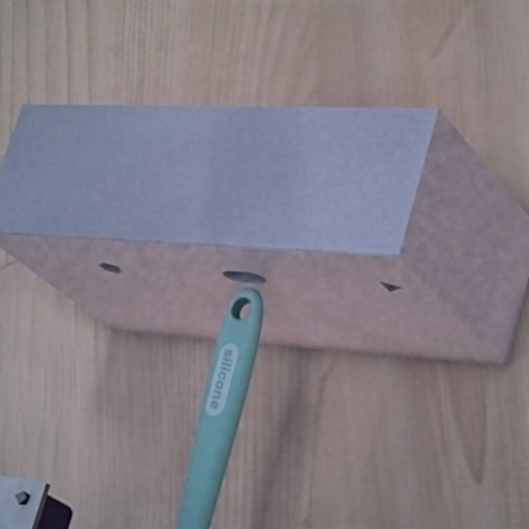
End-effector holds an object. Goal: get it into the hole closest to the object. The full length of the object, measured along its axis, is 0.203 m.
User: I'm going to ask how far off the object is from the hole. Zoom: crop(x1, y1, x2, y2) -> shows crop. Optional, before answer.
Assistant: crop(160, 240, 370, 450)
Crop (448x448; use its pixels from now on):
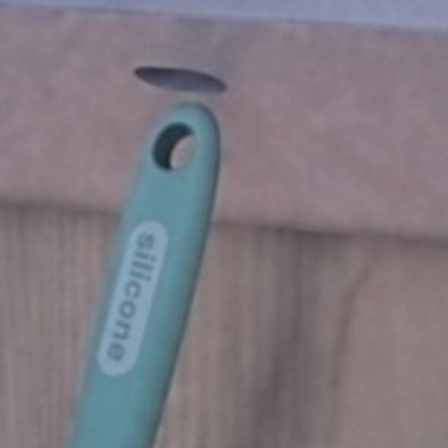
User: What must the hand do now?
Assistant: Tilt the object's tail end 3° to the left and 5° toward the viewer, pivoting on its leading end. Shift the object 3.2 mm to the left and 1.1 mm toward the viewer. Then slide it straight in.
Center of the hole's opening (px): (180, 80)
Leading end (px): (195, 103)
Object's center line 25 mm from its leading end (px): (156, 259)
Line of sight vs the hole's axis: 71°
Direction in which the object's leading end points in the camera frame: [0.23, -0.94, 0.25]
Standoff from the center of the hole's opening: 2.6 mm
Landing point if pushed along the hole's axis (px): (199, 88)
